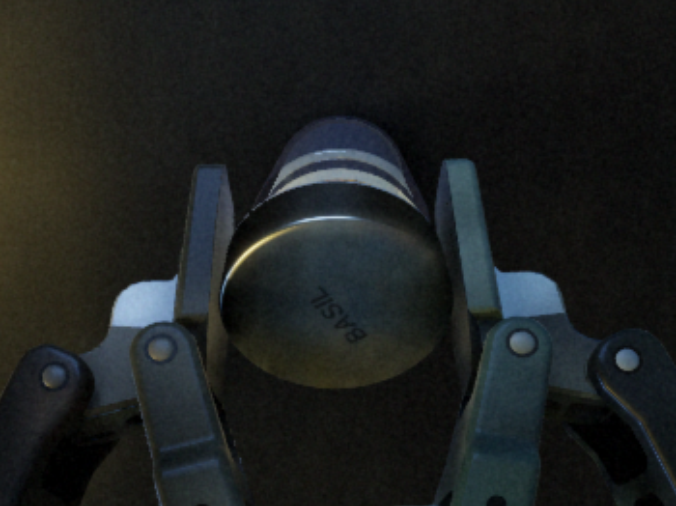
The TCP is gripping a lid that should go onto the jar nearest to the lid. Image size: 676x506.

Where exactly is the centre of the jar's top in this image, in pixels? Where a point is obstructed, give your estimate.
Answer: (340, 240)
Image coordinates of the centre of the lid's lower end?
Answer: (335, 270)
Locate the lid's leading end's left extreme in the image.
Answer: (226, 267)
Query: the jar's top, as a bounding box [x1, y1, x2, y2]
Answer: [250, 152, 430, 322]
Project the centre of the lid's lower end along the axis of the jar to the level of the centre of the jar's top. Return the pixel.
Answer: (336, 241)
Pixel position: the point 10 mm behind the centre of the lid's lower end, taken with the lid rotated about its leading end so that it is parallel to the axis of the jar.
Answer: (334, 287)
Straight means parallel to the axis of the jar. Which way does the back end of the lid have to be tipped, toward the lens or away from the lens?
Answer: Toward the lens
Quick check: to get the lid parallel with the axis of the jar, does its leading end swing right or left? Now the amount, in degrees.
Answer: 1.9° right
